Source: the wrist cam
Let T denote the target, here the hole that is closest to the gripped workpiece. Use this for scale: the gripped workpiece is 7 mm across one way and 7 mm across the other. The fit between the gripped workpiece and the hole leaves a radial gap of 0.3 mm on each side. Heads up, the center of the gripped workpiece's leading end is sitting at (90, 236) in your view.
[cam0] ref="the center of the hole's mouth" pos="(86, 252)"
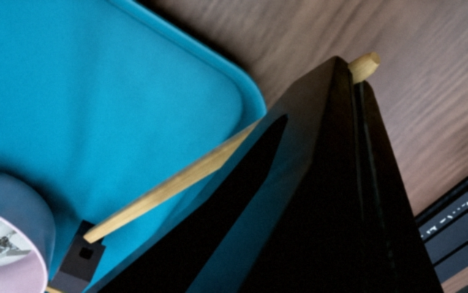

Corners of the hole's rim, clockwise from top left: (83, 245), (94, 249), (89, 260), (78, 255)
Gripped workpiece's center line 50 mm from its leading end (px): (109, 224)
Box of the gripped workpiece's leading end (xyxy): [82, 228, 98, 244]
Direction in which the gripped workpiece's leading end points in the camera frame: [-0.50, 0.31, 0.81]
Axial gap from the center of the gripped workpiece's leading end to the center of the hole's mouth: 0.006 m
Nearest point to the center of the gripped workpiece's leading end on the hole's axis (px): (88, 249)
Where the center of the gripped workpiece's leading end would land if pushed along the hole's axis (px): (87, 239)
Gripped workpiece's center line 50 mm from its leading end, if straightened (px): (111, 206)

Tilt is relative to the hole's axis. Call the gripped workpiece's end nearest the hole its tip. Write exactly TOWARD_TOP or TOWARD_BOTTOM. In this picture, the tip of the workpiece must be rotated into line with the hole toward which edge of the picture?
TOWARD_BOTTOM

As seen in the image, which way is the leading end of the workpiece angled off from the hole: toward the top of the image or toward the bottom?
top

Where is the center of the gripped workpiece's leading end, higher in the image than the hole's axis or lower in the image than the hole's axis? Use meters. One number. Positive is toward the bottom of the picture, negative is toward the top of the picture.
-0.009

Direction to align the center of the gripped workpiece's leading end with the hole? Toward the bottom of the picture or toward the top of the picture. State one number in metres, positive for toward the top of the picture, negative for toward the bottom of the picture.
-0.009

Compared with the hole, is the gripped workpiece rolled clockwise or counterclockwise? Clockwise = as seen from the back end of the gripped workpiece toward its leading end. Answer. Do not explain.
Clockwise

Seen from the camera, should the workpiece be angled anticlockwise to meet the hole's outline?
Yes
